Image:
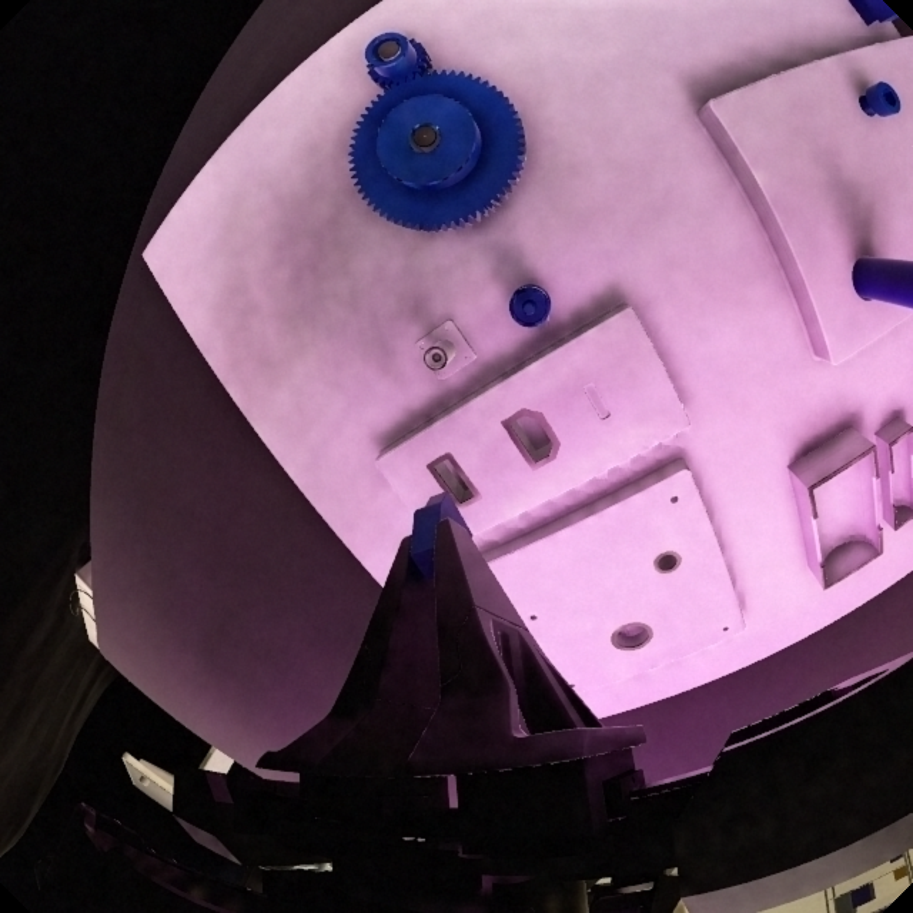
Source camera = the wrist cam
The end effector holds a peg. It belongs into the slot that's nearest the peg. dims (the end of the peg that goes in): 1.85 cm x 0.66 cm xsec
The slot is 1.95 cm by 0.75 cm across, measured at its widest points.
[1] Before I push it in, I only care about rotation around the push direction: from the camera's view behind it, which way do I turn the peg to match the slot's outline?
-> Counterclockwise
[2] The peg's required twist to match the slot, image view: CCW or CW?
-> CCW
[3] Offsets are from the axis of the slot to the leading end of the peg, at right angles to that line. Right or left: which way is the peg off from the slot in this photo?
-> It's off to the right.
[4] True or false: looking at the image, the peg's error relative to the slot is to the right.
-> True
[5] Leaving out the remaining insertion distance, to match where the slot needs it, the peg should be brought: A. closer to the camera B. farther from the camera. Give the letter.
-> B
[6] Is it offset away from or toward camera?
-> Toward
